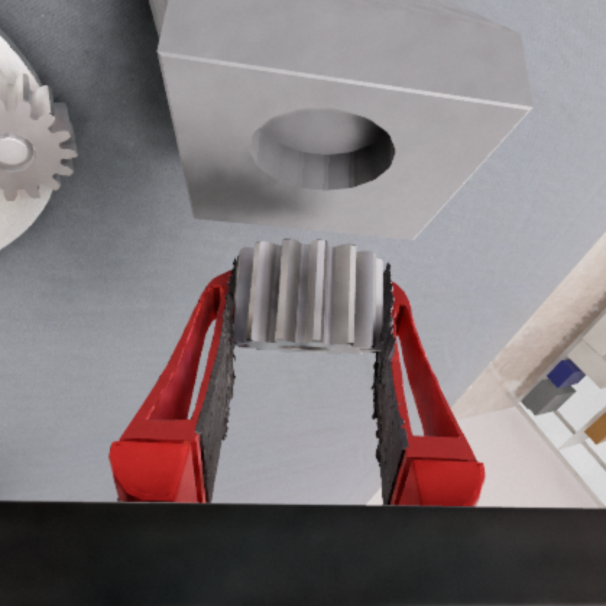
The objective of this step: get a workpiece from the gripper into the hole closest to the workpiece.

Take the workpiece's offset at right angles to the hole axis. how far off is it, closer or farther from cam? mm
farther, 2.5 mm

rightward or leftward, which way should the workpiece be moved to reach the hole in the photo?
rightward

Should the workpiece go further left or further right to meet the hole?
right

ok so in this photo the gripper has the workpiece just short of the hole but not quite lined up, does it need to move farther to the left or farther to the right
farther to the right

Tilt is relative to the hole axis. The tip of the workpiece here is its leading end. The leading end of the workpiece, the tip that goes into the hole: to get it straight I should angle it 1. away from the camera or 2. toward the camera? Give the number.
1

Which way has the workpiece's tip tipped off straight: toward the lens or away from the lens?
Toward the lens, by 5°.
